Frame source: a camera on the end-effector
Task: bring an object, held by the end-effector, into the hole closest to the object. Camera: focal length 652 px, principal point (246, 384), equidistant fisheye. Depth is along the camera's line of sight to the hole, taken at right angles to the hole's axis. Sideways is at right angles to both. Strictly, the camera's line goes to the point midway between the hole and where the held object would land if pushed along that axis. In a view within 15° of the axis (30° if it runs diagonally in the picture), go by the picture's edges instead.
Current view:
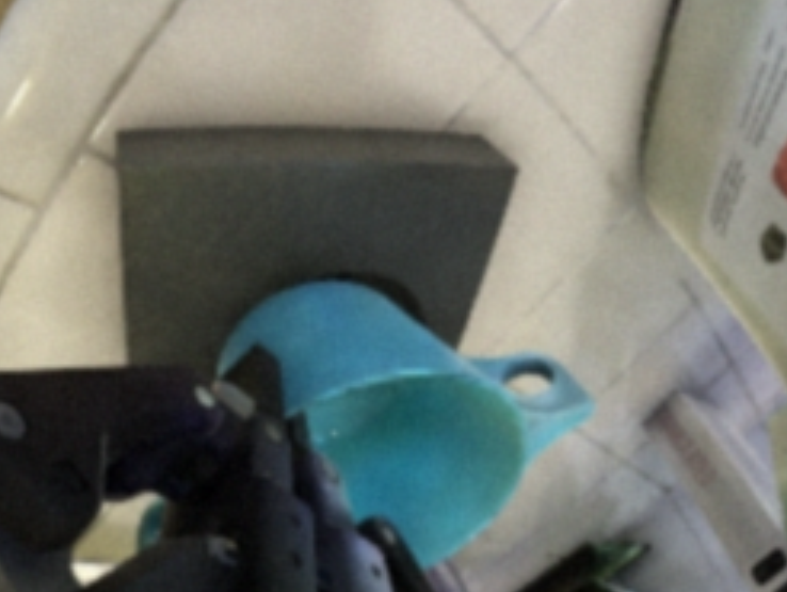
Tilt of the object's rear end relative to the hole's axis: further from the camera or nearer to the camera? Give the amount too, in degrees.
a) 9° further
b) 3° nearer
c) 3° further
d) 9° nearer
b
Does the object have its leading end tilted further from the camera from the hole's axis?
yes
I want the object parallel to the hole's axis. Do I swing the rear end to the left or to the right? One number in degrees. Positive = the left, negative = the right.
0
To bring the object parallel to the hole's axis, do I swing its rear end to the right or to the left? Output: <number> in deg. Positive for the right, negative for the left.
0
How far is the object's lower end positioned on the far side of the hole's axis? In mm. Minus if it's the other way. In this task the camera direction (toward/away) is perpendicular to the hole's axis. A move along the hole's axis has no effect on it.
-17.3
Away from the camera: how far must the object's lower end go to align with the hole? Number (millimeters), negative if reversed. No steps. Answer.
17.3
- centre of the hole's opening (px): (333, 355)
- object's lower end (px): (313, 360)
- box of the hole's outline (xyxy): [233, 271, 426, 424]
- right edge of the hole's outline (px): (425, 314)
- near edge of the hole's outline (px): (302, 283)
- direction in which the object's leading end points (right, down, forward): [-0.19, -0.65, 0.73]
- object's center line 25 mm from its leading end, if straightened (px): (335, 412)
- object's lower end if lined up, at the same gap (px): (345, 381)
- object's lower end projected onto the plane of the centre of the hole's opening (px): (302, 333)
